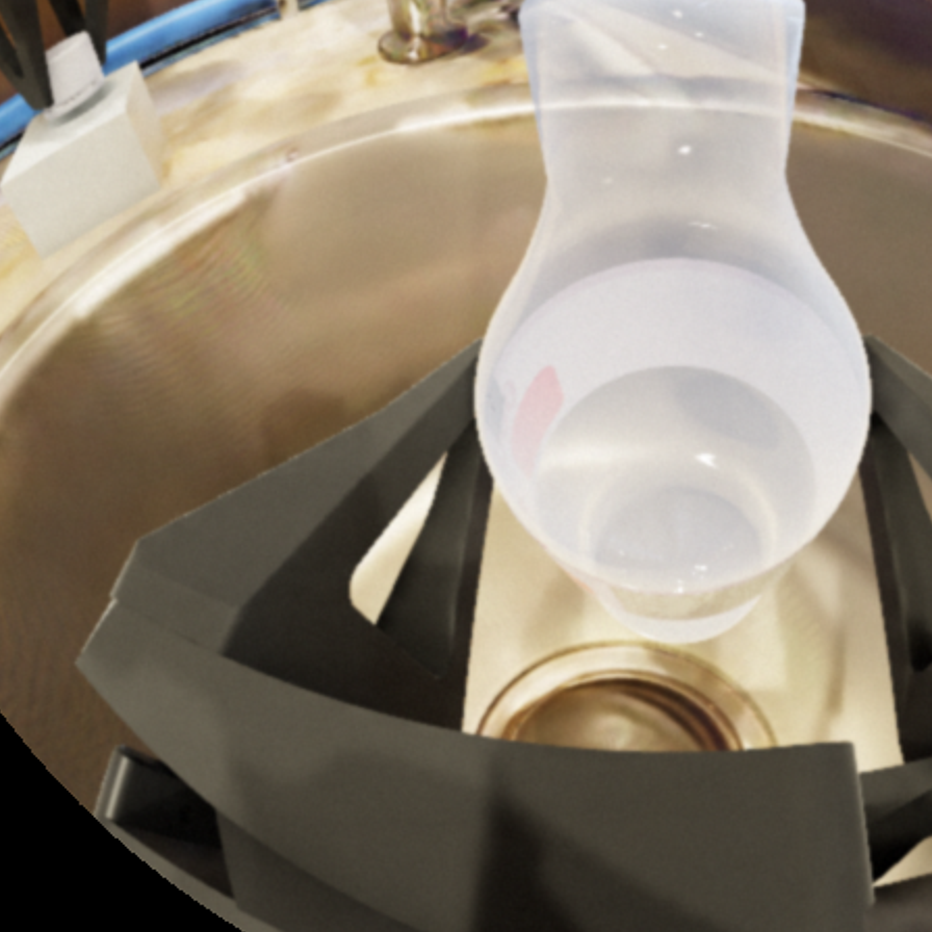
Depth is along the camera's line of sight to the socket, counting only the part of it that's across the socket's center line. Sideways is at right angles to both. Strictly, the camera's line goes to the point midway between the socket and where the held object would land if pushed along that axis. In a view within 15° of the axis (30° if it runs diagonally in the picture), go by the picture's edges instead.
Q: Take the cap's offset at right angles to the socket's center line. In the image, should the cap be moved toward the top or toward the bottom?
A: Top

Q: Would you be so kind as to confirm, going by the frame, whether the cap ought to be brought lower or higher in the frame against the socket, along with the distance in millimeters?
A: Higher, 2.0 mm
